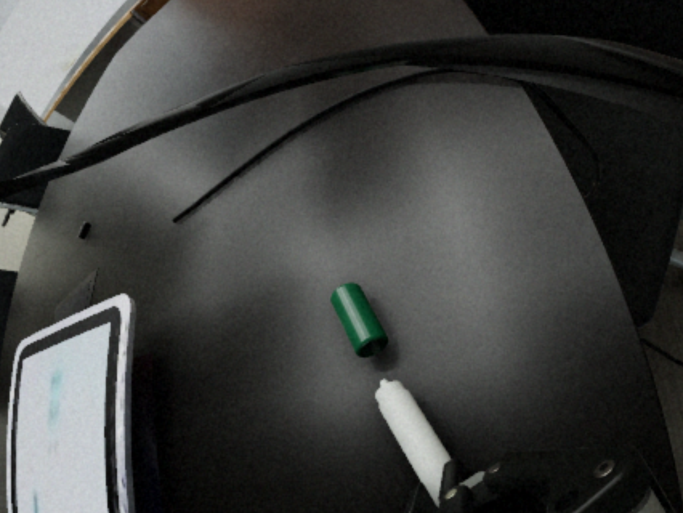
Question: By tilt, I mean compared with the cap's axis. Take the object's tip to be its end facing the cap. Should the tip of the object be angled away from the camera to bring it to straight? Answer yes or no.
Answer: no

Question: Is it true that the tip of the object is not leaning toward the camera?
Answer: Yes

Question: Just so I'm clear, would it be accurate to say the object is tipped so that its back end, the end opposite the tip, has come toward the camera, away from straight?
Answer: Yes

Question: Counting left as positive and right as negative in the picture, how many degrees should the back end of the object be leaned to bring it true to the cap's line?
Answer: 3°

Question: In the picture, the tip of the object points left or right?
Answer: left

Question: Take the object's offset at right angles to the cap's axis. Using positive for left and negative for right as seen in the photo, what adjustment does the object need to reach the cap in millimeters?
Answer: -3.3 mm
